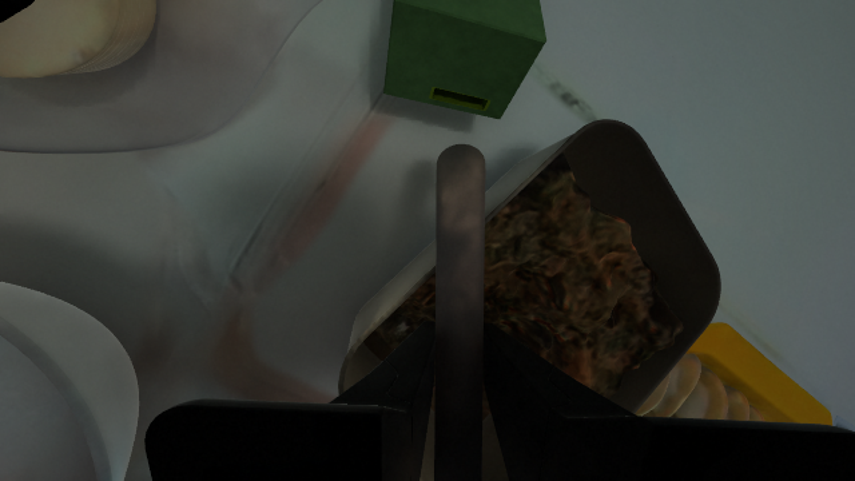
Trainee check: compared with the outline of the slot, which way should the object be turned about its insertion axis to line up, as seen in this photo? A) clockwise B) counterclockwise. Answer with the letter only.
A
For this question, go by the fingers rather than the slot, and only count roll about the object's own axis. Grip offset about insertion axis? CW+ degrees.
-6°
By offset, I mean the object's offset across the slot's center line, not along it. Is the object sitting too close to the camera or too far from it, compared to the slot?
Too far
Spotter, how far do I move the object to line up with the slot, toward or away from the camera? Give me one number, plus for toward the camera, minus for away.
+2.4 mm
